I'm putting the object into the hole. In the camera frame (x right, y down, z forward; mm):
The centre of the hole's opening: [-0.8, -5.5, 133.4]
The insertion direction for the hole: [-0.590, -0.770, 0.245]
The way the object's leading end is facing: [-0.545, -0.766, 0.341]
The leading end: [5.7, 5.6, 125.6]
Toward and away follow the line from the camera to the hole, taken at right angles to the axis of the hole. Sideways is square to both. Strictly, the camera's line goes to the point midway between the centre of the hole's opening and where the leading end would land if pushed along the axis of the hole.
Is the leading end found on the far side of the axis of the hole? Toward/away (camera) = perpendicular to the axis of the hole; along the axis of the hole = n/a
no
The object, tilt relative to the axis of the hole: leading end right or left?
right
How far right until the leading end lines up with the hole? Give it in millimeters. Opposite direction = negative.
+1.5
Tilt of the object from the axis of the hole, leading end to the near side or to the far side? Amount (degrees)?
far side, 6°
